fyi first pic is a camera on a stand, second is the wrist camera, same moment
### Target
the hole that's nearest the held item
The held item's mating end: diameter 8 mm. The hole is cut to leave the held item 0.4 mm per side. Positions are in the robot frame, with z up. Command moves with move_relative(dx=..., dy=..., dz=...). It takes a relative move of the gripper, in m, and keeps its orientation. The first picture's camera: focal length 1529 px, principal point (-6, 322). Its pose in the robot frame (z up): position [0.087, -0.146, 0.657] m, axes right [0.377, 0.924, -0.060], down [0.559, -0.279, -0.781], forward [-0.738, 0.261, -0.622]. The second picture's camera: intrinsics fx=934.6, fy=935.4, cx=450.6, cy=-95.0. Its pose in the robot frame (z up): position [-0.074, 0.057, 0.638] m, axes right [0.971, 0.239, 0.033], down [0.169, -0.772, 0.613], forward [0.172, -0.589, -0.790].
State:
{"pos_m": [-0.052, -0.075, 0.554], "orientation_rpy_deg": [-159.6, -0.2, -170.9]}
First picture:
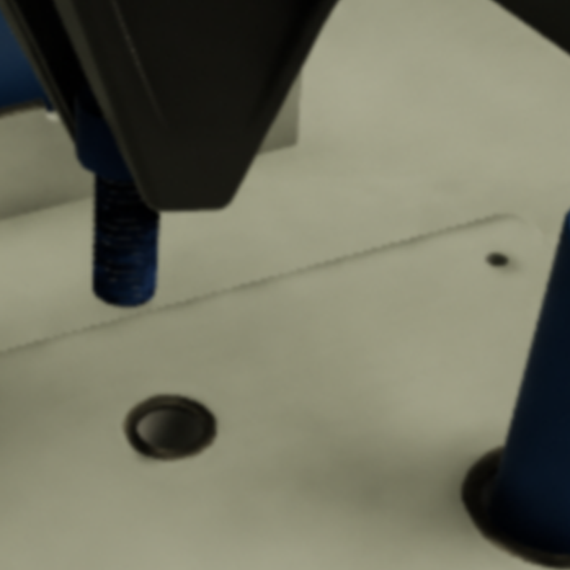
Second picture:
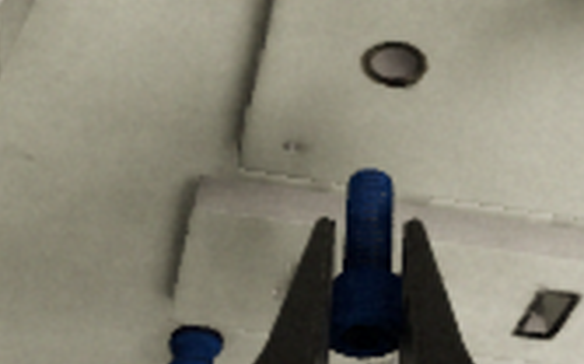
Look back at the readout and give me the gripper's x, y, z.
[-0.052, -0.075, 0.554]
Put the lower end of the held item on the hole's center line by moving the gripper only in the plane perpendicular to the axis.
move_relative(dx=0.003, dy=0.005, dz=0.000)
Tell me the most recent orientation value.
[-159.6, -0.2, -170.9]
